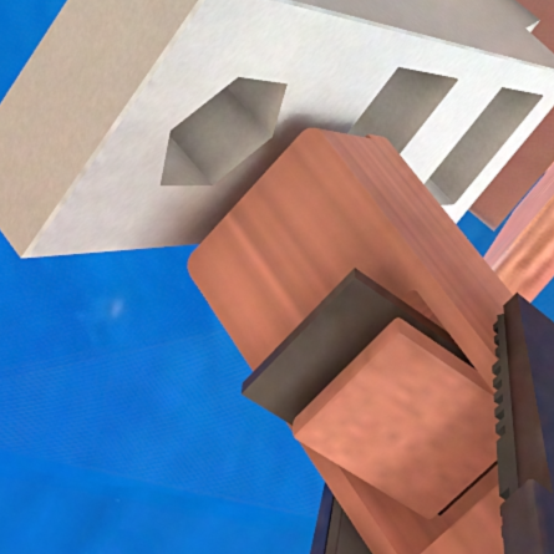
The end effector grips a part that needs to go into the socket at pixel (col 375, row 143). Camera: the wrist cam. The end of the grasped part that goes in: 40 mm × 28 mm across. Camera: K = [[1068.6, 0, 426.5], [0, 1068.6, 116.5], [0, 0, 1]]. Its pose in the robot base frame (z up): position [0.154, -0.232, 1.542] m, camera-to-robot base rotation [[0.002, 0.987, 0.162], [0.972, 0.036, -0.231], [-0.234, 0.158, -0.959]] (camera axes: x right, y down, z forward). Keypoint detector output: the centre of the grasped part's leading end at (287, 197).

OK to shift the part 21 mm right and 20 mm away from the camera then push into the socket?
Not yet. Tilt the part's back end 5° right, pivoting on its leading end. Twist it 3° counterclockwise, as seen from its back end. Then make that move, and guide it straight in.
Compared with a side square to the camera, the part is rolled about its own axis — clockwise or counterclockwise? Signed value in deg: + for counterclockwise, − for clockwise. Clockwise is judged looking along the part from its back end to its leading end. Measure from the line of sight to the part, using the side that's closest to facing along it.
26
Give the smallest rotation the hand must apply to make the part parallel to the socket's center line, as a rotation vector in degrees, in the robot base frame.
[-3, 0, 4]
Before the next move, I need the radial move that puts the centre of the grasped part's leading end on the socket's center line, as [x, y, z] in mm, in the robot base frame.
[-4.3, 14.0, -25.3]
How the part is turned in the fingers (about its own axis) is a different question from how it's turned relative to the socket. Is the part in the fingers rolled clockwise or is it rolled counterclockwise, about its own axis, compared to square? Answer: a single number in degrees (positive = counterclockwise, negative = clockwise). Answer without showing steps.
-1
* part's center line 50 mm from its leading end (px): (433, 396)
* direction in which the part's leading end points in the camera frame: [-0.59, -0.70, 0.40]
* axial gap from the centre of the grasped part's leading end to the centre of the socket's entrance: 4 mm
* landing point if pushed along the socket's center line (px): (275, 183)
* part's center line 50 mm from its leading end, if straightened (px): (451, 381)
